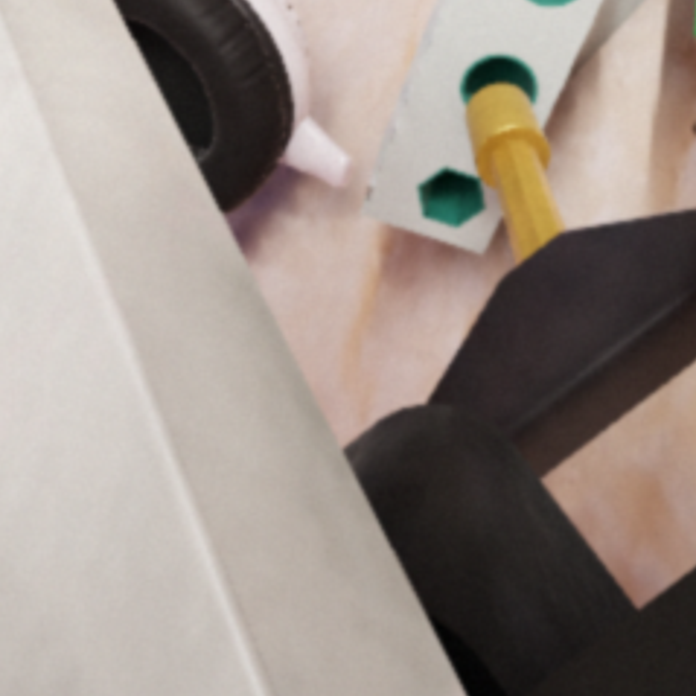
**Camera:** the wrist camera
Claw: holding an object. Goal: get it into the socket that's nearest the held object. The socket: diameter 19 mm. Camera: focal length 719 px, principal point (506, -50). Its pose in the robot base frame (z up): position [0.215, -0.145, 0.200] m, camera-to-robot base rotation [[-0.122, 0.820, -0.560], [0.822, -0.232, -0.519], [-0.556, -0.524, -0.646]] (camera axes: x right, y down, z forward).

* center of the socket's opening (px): (499, 89)
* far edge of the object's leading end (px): (496, 138)
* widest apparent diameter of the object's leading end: 65 px
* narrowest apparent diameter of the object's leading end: 56 px
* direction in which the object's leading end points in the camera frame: [-0.18, -0.30, 0.94]
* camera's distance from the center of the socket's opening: 19.8 cm
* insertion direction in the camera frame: [0.00, -0.31, 0.95]
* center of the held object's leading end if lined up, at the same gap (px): (498, 115)
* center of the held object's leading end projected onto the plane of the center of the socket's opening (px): (497, 84)
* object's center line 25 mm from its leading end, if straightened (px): (496, 169)

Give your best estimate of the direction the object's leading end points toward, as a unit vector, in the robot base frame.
[-0.75, -0.56, -0.35]

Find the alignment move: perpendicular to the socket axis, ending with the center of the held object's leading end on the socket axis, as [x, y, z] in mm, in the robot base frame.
[0.9, -0.2, -1.4]

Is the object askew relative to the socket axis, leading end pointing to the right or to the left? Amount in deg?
10.0 degrees left

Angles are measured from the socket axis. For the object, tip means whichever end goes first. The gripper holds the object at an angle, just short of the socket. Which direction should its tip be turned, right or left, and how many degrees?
Right, 10.0 degrees

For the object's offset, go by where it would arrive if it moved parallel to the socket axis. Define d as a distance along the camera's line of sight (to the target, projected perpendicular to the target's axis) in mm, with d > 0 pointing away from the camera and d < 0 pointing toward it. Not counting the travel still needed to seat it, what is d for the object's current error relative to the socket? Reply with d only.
-2
